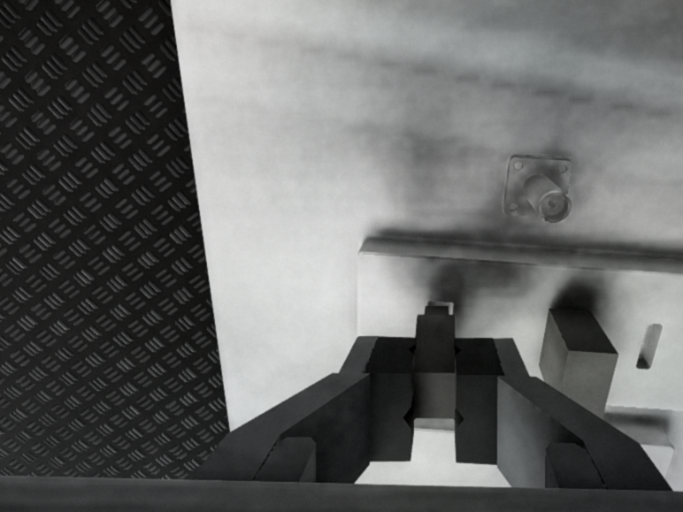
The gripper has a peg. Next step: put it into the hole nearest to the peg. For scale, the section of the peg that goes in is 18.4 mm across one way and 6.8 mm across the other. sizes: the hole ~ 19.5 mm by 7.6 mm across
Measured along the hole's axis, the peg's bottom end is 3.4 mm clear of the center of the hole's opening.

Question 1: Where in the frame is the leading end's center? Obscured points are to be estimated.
[437, 337]
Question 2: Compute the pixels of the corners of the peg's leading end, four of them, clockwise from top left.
[425, 305], [448, 305], [448, 369], [425, 368]
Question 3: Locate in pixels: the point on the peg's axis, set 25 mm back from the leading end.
[434, 393]
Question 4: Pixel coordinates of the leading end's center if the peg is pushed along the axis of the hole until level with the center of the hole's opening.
[437, 328]
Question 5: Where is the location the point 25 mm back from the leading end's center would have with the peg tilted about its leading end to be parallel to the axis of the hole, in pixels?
[434, 422]
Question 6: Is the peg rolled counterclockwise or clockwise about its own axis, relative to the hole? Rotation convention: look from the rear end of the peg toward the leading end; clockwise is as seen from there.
counterclockwise
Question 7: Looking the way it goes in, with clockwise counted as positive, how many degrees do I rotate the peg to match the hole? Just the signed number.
+4
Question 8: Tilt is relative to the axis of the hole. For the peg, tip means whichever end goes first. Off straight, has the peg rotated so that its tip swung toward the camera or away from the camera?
Away from the camera
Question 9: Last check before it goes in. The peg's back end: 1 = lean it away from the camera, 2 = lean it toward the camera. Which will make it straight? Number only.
1
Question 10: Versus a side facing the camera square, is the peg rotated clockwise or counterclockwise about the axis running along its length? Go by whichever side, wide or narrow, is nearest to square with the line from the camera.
counterclockwise
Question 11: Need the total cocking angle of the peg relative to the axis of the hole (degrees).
16 degrees
